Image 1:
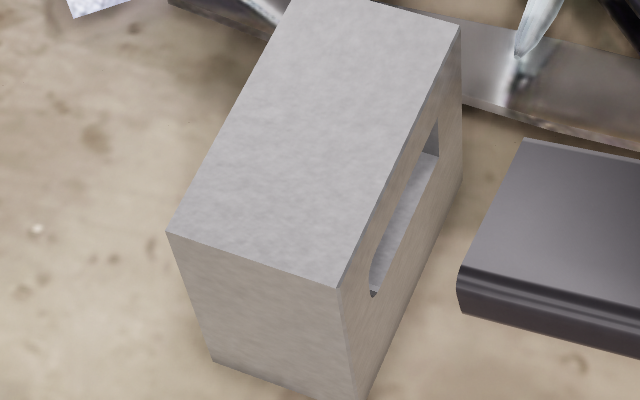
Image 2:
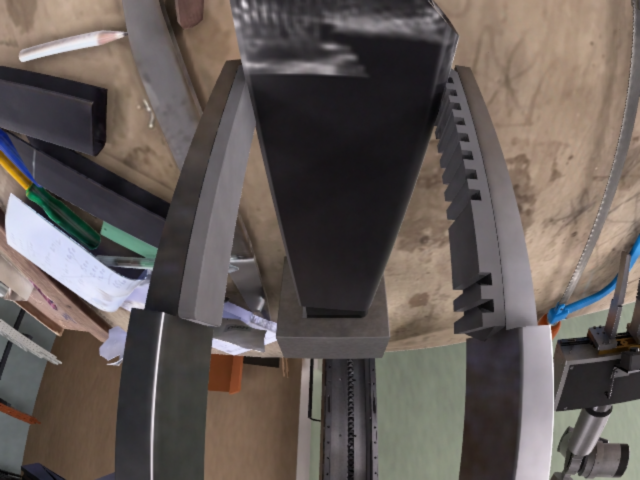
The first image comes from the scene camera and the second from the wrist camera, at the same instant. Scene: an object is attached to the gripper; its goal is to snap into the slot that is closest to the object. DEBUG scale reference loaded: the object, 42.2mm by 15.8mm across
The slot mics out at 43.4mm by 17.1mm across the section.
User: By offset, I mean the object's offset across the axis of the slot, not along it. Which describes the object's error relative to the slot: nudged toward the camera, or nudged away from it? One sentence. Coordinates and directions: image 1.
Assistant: It's nudged toward the camera.
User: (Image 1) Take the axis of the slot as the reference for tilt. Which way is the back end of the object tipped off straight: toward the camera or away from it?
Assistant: The back end is tipped toward the camera.
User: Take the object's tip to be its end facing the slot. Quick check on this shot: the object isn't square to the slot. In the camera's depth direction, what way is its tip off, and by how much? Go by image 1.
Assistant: Away from the camera, 10°
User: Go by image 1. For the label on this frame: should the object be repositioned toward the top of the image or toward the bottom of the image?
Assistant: Bottom
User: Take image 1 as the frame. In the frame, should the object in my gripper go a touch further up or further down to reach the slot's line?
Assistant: down
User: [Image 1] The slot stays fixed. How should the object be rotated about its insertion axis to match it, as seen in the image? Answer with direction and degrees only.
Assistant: counterclockwise 4 degrees
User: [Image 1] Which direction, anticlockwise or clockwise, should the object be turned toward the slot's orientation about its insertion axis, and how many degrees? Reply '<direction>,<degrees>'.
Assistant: anticlockwise,4
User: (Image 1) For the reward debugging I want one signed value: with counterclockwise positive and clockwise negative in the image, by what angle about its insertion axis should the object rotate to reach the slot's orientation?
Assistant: 4°
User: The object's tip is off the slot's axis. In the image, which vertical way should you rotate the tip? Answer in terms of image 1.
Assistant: Up
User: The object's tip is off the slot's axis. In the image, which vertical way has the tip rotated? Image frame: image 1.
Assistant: Down
